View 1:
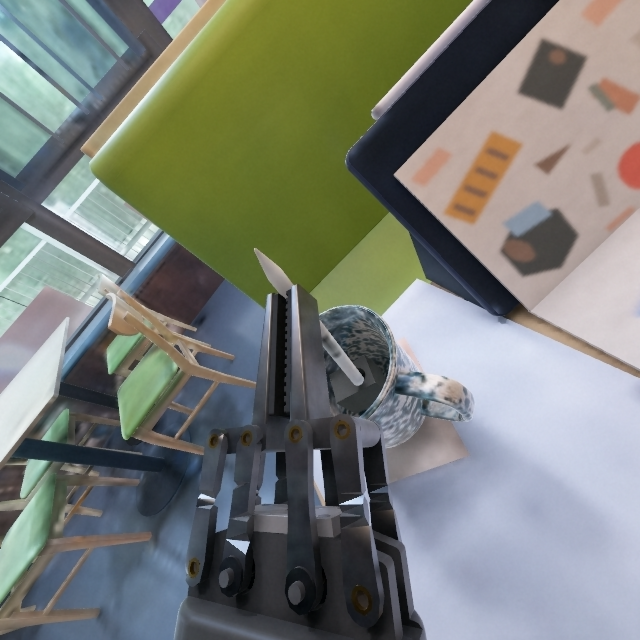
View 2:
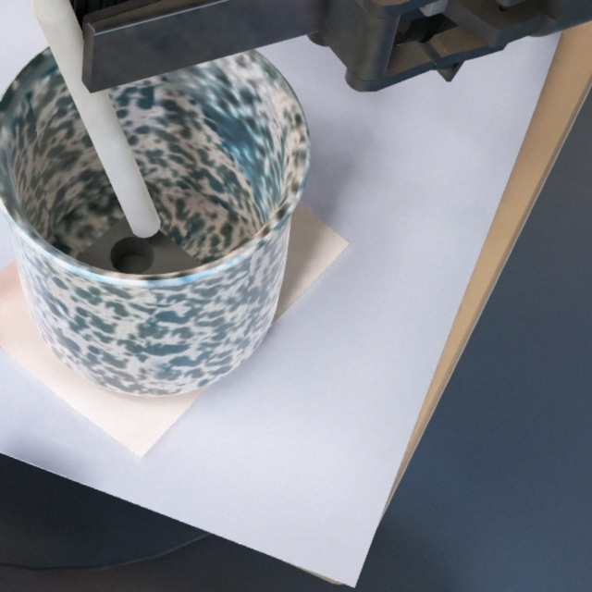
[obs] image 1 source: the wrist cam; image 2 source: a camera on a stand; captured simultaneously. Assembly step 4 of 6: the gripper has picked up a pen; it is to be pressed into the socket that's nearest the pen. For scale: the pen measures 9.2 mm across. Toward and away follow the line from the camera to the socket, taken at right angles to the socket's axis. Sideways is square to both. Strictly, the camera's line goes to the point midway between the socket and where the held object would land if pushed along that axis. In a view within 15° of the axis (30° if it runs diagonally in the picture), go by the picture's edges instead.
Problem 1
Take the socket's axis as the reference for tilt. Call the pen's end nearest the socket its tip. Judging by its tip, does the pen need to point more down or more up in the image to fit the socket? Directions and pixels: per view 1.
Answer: up
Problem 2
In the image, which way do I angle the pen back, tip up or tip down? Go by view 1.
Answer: Tip up
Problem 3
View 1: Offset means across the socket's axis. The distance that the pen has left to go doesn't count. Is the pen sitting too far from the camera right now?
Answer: No
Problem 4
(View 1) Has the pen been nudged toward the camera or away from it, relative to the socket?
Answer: Toward it
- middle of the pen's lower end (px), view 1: (359,381)
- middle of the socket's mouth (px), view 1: (357,376)
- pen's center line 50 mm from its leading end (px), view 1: (329,343)
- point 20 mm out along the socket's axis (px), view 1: (345,366)
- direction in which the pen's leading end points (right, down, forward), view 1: [0.49, 0.65, 0.59]
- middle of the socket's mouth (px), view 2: (132,255)
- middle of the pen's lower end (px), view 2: (147,227)
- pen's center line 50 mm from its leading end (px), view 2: (109,141)
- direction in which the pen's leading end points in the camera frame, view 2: [0.13, 0.45, 0.89]
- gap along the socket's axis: 5.1 mm
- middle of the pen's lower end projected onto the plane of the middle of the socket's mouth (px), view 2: (147,236)
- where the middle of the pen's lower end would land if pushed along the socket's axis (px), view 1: (362,383)
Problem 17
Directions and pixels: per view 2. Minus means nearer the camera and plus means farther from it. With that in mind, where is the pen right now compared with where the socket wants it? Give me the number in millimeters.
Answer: +6.6 mm
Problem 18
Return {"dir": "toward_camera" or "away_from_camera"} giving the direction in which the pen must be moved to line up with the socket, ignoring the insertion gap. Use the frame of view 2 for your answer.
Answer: {"dir": "toward_camera"}
